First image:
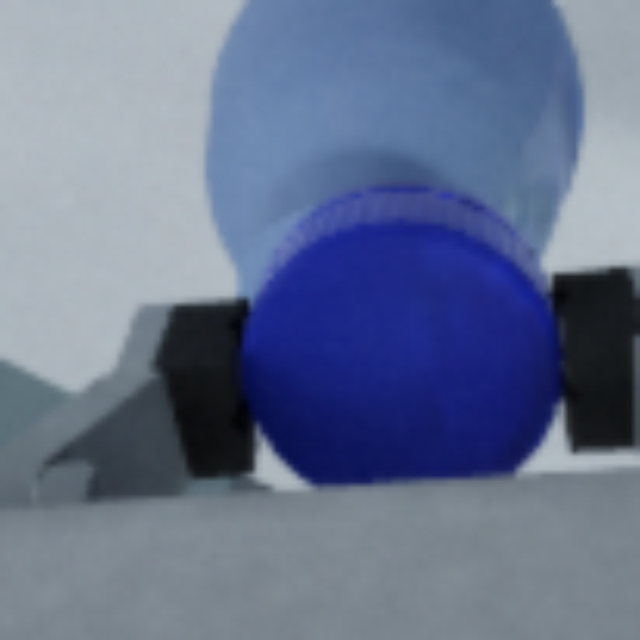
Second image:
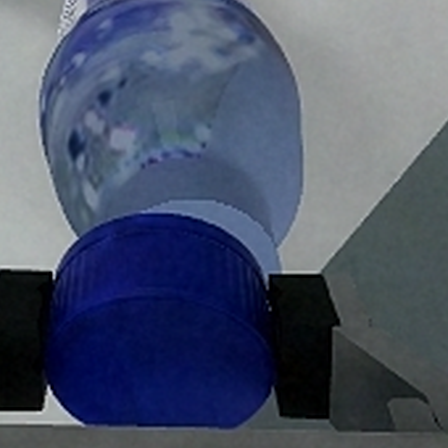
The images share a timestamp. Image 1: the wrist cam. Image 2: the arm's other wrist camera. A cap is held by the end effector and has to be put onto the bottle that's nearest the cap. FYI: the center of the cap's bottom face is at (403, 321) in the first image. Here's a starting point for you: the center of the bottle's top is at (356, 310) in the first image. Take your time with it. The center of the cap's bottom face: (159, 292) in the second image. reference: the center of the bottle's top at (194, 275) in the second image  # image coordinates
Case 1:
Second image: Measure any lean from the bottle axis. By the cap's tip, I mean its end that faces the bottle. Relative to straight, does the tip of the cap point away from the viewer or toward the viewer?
toward
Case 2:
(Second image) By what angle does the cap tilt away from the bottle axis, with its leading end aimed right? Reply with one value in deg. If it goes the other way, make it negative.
+3
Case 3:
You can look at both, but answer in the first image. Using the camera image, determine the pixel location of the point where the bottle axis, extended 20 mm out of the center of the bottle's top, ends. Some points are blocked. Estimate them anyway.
(341, 394)
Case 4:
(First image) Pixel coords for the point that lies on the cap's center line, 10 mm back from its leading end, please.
(401, 350)
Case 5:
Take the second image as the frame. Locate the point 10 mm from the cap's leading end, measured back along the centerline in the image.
(159, 337)
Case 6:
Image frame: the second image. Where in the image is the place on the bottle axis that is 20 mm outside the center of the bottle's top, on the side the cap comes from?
(205, 350)
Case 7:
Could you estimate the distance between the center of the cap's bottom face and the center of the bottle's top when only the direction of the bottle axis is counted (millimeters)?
4.3
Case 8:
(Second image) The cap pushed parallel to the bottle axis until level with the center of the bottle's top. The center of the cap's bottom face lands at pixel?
(158, 278)
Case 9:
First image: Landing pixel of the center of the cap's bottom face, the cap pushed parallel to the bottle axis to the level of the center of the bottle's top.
(405, 305)
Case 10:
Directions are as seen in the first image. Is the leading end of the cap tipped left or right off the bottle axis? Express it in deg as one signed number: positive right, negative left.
0
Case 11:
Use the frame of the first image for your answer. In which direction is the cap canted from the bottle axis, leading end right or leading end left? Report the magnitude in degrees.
0 degrees
